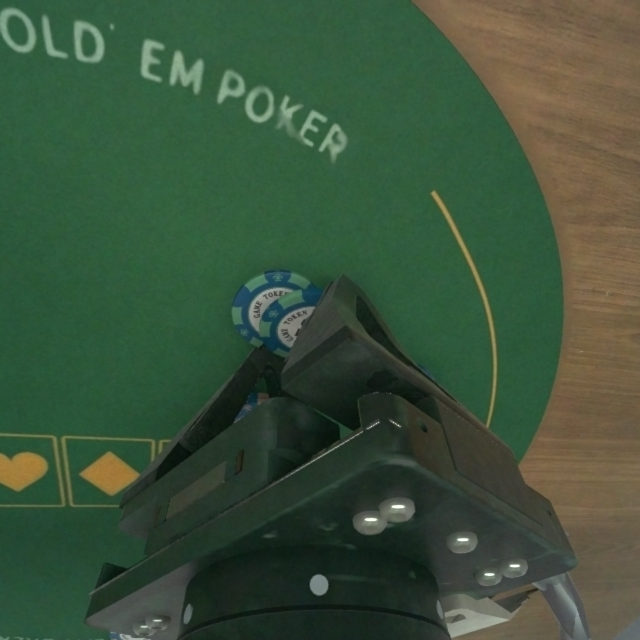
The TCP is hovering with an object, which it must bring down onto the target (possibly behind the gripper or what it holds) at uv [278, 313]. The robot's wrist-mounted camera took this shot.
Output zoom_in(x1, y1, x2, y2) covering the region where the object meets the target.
zoom_in(180, 200, 440, 460)
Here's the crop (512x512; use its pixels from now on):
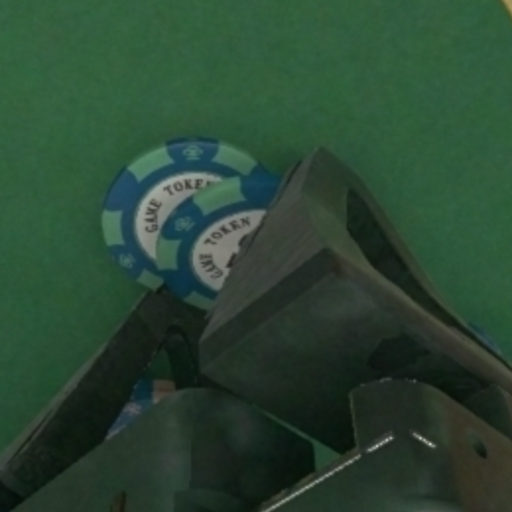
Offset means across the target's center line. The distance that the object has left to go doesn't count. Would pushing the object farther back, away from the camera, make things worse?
No
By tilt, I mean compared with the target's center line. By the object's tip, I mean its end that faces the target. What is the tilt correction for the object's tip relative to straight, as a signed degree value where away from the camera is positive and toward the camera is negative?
+14°
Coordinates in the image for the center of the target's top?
[194, 224]
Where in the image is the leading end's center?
[252, 243]
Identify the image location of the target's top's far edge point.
[208, 296]
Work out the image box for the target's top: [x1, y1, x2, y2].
[101, 142, 283, 297]
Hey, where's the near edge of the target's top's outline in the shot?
[178, 143]
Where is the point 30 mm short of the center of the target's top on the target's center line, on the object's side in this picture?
[204, 307]
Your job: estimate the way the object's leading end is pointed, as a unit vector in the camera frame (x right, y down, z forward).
[-0.15, -0.72, 0.68]
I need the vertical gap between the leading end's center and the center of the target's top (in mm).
12.8 mm
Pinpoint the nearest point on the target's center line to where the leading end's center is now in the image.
[198, 256]
